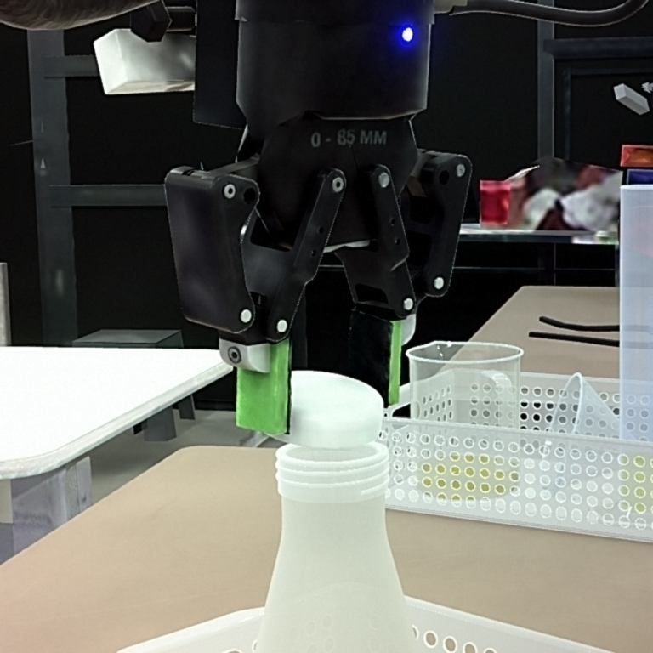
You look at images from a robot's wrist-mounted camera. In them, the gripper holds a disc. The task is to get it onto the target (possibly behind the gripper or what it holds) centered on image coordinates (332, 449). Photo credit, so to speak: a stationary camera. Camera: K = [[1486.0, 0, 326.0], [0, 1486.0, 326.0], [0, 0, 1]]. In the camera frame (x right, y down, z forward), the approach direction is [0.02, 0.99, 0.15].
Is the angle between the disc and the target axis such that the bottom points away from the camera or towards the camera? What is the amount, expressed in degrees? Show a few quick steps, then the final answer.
If it were straight, the disc would be seen about 78° from end-on
It's seen about 69° from end-on
Its back end leans 78 - 69 = 9° towards the camera, so its bottom points away from the camera
Answer: Away, 9°

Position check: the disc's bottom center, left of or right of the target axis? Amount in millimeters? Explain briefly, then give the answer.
Bottom at (316,424), target at (332,449)
Gap along the axis ≈ 8.2 mm
Pushed straight on, it lands at (316,444)
Its miss has a component of 15.6 px left
Scale that way ≈ 2.47 px/mm
Offset = 15.6 / 2.47 = 6.3 mm
Answer: Left, 6.3 mm

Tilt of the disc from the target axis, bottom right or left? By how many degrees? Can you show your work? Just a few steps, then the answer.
Bottom at (316,424)
10 mm back along its center line: (318,401)
If it were straight, that would be at (315,400)
The difference has a component of 3.2 px right
At about 2.47 px/mm, that's 3.2 / 2.47 = 1.3 mm
Its back end leans asin(1.3 / 10) = 7° that way, so its bottom points left
Answer: Left, 7°

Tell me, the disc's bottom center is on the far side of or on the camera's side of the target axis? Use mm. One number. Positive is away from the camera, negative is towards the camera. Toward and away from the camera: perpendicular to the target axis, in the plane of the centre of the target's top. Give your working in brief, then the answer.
Bottom at (316,424), target at (332,449)
Gap along the axis ≈ 8.2 mm
Pushed straight on, it lands at (316,444)
Its miss has a component of 6.1 px away from the camera
Scale that way ≈ 0.57 px/mm
Offset = 6.1 / 0.57 = 10.7 mm
Answer: 10.7

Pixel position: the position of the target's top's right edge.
(389,448)

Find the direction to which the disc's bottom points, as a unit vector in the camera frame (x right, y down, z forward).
[-0.11, 0.95, 0.30]

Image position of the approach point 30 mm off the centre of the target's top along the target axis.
(330,376)
